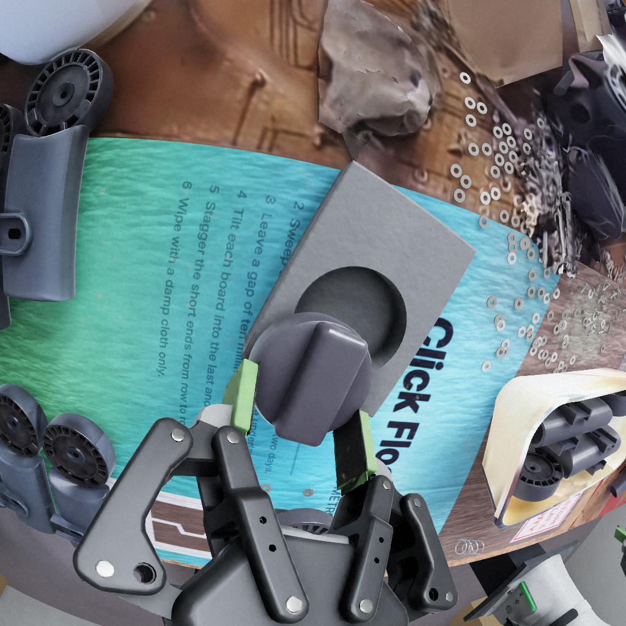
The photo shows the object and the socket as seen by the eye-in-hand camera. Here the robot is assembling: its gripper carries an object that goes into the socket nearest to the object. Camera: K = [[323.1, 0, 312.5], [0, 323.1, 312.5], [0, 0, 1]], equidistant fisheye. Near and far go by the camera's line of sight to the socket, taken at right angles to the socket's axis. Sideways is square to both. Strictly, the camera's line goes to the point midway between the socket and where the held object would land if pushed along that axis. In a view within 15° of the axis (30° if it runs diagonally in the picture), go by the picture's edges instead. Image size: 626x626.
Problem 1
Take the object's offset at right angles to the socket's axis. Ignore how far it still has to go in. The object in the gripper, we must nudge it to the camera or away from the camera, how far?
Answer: To the camera, 9.1 mm.

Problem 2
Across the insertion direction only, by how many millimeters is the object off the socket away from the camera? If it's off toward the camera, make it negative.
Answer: +9.1 mm

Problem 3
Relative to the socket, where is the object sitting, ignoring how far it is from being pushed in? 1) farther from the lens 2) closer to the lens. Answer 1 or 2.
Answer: 1

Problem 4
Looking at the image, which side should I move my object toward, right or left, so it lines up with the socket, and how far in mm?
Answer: Right, 31.6 mm

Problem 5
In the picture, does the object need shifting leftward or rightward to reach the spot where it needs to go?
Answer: It needs shifting rightward.

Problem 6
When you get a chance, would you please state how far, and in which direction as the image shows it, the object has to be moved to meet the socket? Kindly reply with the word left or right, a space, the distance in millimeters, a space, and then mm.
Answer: right 31.6 mm

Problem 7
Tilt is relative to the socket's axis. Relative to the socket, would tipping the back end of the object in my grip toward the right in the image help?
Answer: No

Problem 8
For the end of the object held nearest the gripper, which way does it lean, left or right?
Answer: right
